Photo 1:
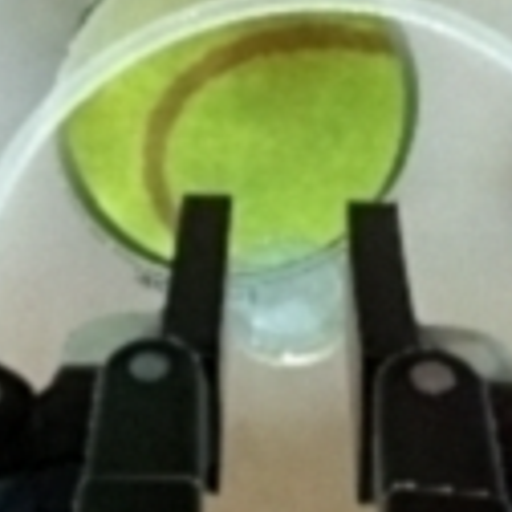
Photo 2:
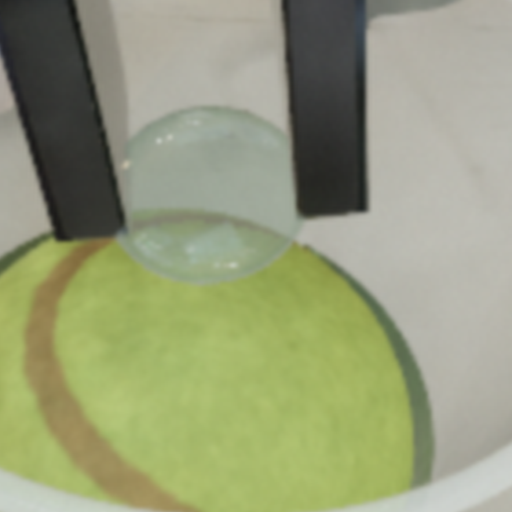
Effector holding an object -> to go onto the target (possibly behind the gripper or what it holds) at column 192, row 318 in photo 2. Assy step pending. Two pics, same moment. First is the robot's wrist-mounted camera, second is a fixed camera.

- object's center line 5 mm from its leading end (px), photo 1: (285, 309)
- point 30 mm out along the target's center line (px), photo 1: (292, 281)
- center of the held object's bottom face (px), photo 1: (285, 288)
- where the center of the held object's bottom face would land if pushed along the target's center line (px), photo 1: (257, 197)
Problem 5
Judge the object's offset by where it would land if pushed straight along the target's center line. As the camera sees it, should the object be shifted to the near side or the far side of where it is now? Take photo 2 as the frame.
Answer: the far side
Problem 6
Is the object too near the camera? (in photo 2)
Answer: Yes
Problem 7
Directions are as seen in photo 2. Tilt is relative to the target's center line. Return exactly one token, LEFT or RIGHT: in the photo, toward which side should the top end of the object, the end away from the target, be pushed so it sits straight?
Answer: RIGHT
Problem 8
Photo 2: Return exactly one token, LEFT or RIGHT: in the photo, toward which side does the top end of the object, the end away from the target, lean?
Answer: LEFT
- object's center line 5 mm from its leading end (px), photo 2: (206, 181)
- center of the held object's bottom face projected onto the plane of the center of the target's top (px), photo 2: (191, 344)
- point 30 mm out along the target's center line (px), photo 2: (214, 161)
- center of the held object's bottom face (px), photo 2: (211, 209)
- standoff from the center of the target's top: 26.5 mm
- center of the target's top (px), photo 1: (259, 178)
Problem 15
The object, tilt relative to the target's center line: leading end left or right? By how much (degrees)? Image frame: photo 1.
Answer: 10 deg right
